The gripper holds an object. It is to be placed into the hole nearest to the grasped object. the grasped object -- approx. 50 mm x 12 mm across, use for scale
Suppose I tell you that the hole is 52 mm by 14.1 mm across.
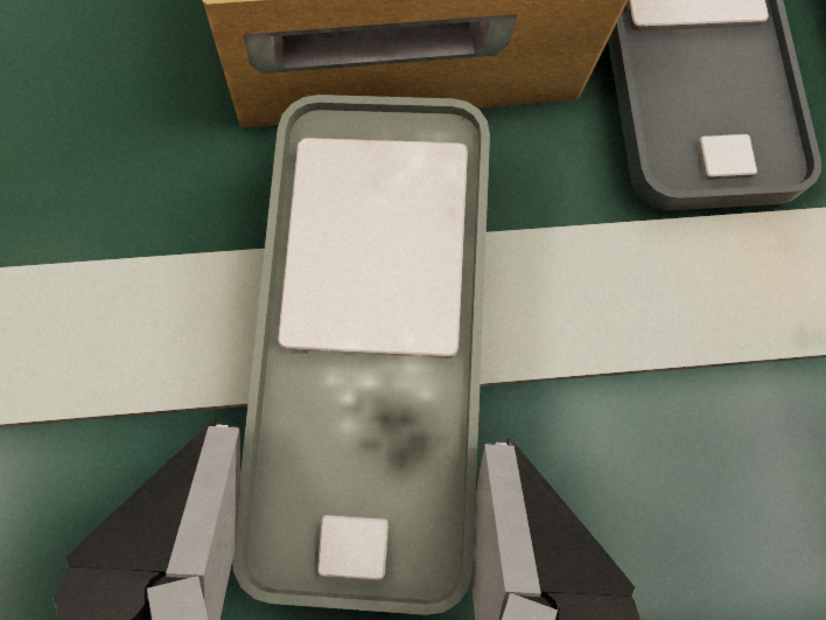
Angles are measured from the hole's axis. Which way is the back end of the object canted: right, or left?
It's canted left.

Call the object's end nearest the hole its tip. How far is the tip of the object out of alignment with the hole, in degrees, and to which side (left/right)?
10 degrees, right

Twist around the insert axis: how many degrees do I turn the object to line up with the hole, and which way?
6°, clockwise

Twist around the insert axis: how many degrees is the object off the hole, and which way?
6°, counterclockwise

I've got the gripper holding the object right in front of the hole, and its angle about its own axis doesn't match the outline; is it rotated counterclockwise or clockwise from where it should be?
It's rotated 6° counterclockwise from where it should be.

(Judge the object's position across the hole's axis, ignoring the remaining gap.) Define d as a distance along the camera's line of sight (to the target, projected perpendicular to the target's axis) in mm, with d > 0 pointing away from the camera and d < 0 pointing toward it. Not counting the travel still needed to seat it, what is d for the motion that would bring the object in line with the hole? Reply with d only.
-4

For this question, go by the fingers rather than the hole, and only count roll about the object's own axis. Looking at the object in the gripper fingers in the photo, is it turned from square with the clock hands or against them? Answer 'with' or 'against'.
against

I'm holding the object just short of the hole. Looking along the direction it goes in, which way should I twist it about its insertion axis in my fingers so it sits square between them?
Clockwise

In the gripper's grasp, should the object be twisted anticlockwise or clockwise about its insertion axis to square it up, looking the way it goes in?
Clockwise

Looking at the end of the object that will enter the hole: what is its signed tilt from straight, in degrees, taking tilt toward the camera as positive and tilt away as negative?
2°
